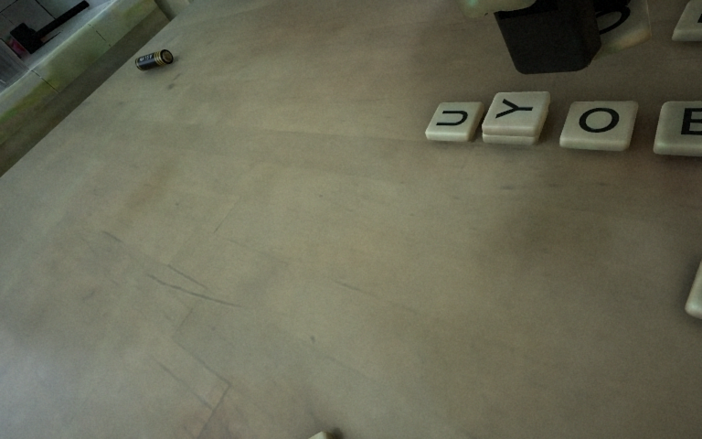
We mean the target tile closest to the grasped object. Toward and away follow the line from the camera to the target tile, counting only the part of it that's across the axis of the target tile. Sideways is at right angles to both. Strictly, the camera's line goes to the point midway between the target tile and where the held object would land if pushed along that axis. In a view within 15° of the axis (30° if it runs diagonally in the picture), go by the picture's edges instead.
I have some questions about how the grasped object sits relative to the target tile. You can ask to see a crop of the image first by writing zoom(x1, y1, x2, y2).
zoom(502, 0, 702, 200)
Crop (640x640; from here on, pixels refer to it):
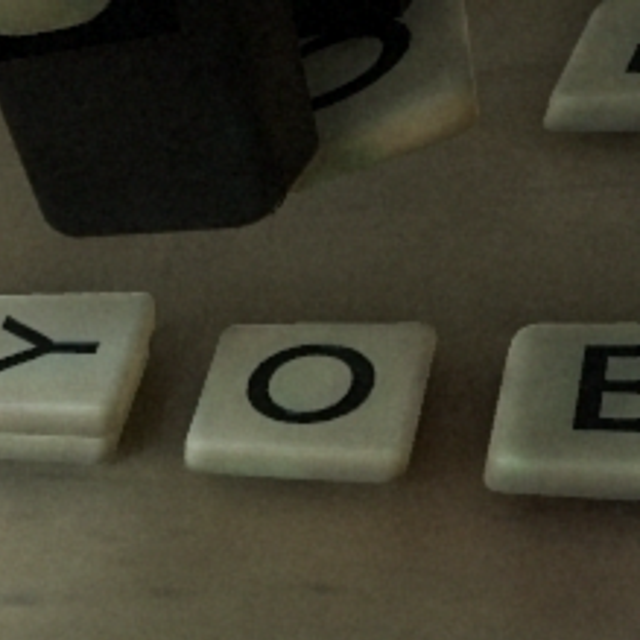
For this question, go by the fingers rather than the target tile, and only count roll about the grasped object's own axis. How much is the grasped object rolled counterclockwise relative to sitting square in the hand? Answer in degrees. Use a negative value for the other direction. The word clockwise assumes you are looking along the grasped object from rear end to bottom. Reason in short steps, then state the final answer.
Across its bottom, its midline runs from [212, 161] to [472, 61]
Square in the fingers, that would run from [224, 132] to [462, 95]
So it's rolled about 25° counterclockwise
Answer: 25
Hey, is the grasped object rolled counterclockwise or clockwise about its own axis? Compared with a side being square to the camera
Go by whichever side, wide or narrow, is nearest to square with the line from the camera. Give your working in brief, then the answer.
Across its bottom, its midline runs from [212, 161] to [472, 61]
Square to the camera, that would run from [213, 167] to [470, 55]
So it's rolled about 6° clockwise
Answer: clockwise
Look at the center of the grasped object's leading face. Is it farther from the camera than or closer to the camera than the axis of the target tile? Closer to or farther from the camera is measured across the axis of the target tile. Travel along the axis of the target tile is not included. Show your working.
Bottom at [334, 115], target tile at [309, 381]
Gap along the axis ≈ 25.2 mm
Pushed straight on, it lands at [303, 339]
Its miss has a component of 43.6 px farther from the camera
Scale that way ≈ 6.73 px/mm
Offset = 43.6 / 6.73 = 6.5 mm
Answer: farther
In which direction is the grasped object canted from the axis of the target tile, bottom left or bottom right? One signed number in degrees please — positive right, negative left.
16
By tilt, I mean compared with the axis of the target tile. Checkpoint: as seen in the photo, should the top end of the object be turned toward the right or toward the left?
right
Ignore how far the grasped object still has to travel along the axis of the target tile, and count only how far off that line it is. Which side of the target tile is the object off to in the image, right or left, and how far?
Left, 1.1 mm
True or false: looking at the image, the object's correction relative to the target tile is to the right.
True
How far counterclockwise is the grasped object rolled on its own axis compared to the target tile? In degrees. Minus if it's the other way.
10
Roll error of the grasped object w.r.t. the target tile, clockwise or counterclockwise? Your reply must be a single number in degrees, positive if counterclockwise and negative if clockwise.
10
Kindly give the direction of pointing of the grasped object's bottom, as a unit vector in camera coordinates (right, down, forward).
[0.62, 0.54, 0.56]
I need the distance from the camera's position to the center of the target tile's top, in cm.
14.5 cm
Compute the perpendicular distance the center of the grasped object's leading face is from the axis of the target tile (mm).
6.6
